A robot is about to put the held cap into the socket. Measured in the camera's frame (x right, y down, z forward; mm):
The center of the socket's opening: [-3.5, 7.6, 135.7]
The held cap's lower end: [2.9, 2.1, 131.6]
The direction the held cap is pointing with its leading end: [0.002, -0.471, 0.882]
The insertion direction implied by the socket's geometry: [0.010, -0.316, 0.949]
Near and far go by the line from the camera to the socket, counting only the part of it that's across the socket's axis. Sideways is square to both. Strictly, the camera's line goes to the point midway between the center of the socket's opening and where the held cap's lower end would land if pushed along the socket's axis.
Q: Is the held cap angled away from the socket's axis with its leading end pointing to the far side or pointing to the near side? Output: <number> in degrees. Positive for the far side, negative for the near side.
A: -10
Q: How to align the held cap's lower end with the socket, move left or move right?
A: left
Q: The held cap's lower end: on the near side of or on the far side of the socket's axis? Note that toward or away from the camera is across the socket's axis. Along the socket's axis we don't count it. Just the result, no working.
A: near side
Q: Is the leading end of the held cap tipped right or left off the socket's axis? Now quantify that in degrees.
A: 1° left
